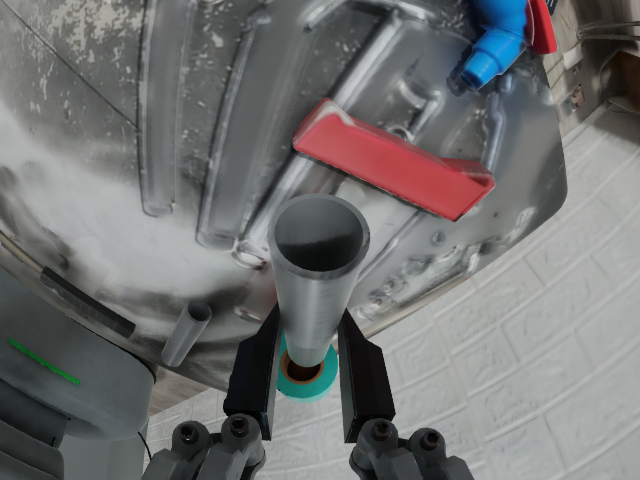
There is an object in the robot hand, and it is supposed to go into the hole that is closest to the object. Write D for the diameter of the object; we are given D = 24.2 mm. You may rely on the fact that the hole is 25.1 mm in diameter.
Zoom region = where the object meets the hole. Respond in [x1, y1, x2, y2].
[240, 270, 390, 420]
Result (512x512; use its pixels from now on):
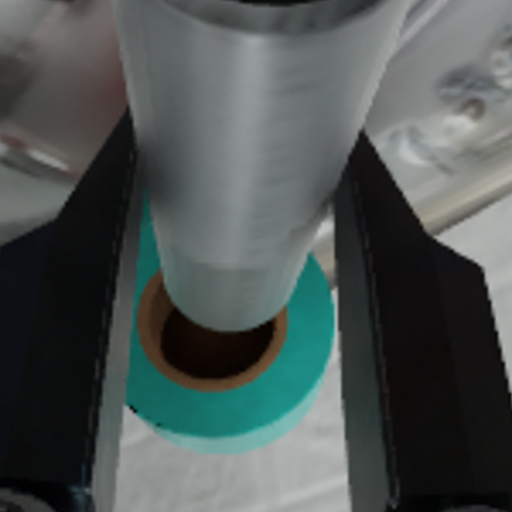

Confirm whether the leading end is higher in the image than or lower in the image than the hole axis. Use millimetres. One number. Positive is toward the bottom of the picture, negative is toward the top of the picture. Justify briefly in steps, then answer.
Leading end at (229, 267), hole at (212, 318)
Gap along the axis ≈ 20.5 mm
Pushed straight in, it lands at (234, 295)
Its miss has a component of 24.1 px toward the top of the picture
Scale that way ≈ 4.78 px/mm
Offset = 24.1 / 4.78 = 5.0 mm
So: -5.0

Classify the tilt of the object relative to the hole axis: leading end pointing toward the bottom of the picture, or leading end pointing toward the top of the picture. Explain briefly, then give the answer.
Leading end at (229, 267)
50 mm back along its center line: (237, 188)
If it were straight, that would be at (212, 165)
The difference has a component of 22.9 px toward the bottom of the picture
At about 6.83 px/mm, that's 22.9 / 6.83 = 3.4 mm
Its rear end leans asin(3.4 / 50) = 4° that way, so its leading end points toward the top of the picture
So: up

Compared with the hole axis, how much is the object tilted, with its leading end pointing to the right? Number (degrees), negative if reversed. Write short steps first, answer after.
Leading end at (229, 267)
50 mm back along its center line: (237, 188)
If it were straight, that would be at (212, 165)
The difference has a component of 25.2 px to the right
At about 7.42 px/mm, that's 25.2 / 7.42 = 3.4 mm
Its rear end leans asin(3.4 / 50) = 4° that way, so its leading end points to the left
So: -4
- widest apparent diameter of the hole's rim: 127 px
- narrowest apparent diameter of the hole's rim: 120 px
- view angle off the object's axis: 12°
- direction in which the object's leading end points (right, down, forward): [-0.06, 0.55, 0.83]
